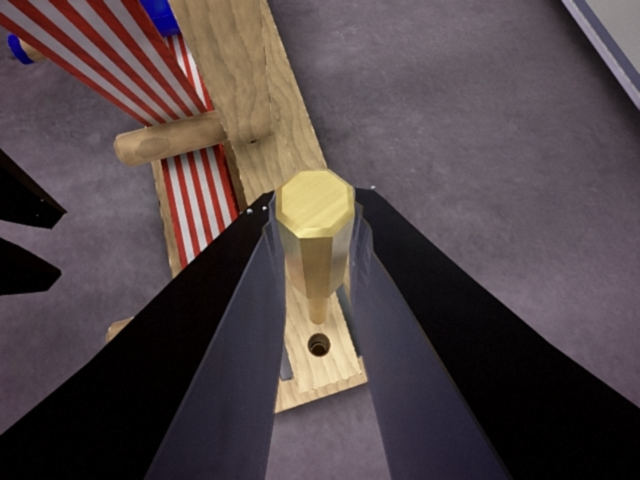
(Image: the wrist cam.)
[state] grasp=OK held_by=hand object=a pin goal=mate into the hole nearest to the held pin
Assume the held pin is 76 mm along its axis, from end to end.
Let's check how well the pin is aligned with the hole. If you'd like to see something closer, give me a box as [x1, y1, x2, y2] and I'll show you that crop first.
[260, 260, 380, 380]
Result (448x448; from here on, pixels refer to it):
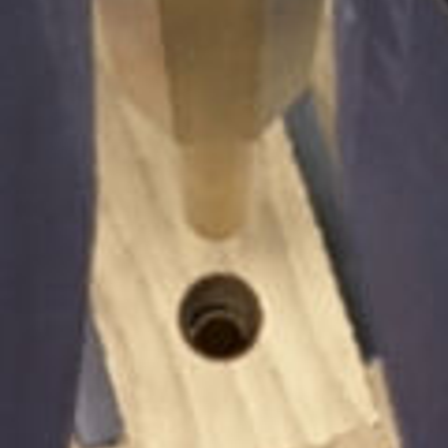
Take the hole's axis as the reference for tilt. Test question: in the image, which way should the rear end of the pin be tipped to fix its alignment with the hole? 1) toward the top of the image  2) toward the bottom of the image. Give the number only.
2
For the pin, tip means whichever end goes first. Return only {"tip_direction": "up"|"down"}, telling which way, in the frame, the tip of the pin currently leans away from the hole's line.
{"tip_direction": "down"}
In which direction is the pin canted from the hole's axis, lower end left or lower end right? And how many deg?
0 degrees
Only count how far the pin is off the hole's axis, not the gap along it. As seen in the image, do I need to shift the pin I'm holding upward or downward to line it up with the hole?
downward
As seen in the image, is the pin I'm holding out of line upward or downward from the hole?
upward
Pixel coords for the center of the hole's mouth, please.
[221, 316]
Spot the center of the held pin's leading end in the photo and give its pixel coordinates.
[216, 210]
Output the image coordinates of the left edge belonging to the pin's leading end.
[182, 210]
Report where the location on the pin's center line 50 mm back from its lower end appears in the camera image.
[211, 9]
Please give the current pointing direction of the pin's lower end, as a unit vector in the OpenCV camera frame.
[0.00, 0.41, 0.91]
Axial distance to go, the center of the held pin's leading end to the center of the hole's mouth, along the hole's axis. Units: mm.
Can't tell exactly from nearly end-on: probably 1 to 15 mm. A look from the side would help.
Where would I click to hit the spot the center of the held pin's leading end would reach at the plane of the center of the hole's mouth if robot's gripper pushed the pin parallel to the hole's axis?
[216, 220]
